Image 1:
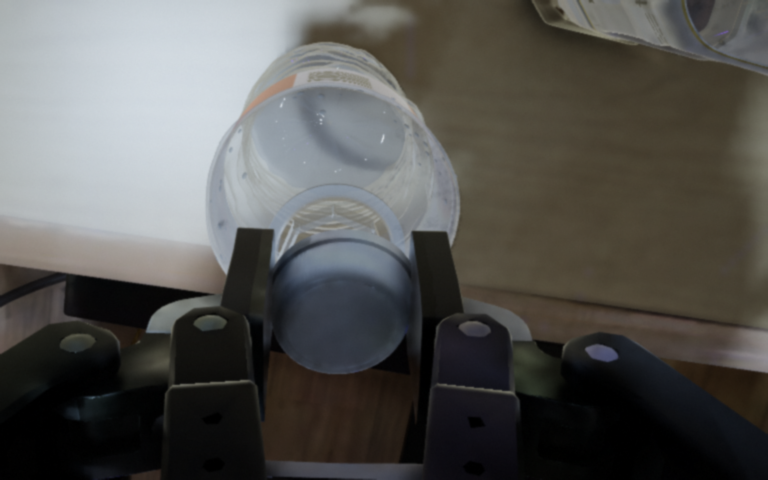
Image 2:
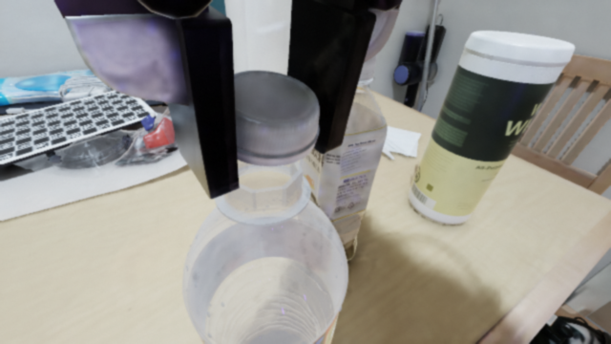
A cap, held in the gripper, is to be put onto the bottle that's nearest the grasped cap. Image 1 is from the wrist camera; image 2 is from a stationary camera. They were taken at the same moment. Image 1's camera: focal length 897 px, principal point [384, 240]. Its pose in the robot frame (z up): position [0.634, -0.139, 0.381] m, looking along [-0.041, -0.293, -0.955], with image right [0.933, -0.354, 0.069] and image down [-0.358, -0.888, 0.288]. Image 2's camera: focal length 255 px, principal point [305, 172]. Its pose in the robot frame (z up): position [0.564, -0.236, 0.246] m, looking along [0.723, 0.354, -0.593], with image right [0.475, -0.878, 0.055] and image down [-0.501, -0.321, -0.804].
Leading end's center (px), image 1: [342, 288]
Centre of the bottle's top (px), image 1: [333, 268]
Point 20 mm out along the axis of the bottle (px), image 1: [335, 302]
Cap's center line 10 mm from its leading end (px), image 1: [342, 318]
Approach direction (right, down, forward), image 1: [-0.07, -0.29, 0.96]
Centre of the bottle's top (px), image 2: [263, 166]
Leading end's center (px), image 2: [266, 130]
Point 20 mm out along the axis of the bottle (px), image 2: [259, 102]
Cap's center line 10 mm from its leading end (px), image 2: [269, 99]
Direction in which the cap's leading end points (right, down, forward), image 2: [-0.21, 0.64, 0.74]
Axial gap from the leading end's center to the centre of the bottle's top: 11.8 mm
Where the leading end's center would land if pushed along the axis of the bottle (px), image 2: [267, 165]
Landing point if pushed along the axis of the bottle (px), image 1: [340, 269]

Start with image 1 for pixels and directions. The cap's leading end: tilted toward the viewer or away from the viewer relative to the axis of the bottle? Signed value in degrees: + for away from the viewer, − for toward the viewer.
-15

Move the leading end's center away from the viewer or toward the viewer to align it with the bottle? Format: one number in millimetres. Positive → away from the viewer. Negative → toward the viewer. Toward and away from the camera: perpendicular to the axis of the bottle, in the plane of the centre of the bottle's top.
-0.2

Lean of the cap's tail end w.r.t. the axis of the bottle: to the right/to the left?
Left

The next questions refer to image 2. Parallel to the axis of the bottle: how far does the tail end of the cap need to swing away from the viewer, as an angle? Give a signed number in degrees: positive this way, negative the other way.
14
